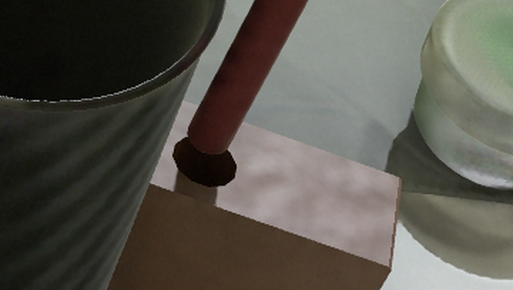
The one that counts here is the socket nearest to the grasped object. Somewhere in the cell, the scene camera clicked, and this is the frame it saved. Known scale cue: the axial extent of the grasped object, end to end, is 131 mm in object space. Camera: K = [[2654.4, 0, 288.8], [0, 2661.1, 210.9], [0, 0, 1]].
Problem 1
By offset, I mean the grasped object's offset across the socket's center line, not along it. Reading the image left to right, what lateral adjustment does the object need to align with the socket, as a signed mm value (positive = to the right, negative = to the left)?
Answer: +1.5 mm

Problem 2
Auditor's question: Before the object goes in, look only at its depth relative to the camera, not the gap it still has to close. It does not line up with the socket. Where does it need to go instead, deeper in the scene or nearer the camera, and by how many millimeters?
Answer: Nearer the camera, 4.0 mm

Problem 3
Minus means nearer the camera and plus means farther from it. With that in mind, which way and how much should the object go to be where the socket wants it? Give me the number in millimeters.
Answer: -4.0 mm
